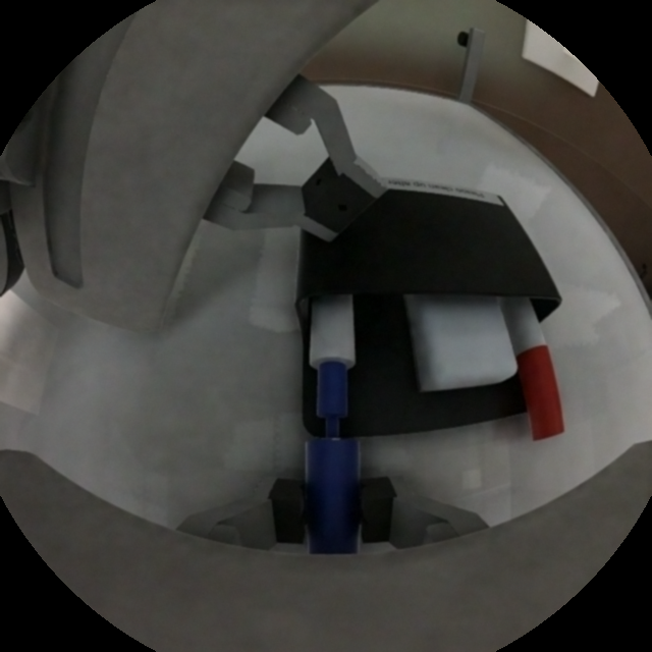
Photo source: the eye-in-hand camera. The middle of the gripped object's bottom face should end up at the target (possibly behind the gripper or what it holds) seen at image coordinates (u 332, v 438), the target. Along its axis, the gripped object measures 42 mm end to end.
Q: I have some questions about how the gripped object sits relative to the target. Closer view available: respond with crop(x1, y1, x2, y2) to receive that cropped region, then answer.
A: crop(270, 430, 380, 540)
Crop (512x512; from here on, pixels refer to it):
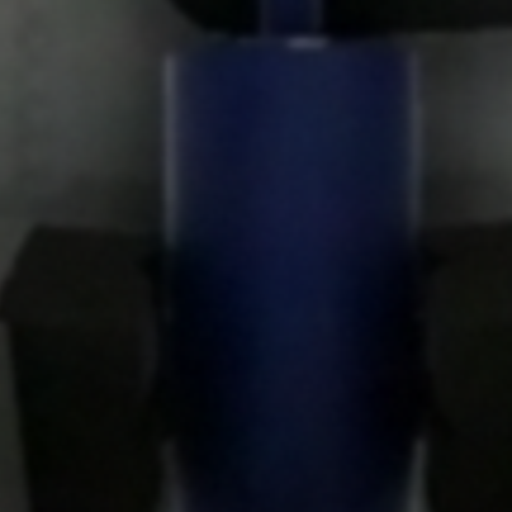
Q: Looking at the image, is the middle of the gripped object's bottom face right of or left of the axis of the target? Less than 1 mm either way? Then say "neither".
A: neither
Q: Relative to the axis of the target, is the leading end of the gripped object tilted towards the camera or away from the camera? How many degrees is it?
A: 5 degrees away
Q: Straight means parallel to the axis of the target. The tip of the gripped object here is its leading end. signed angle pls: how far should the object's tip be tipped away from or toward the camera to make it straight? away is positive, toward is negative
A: -5°
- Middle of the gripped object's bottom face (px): [291, 59]
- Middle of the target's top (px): [289, 39]
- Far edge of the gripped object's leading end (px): [291, 71]
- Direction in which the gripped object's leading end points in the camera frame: [0.00, -0.84, 0.54]
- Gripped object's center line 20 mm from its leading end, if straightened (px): [293, 311]
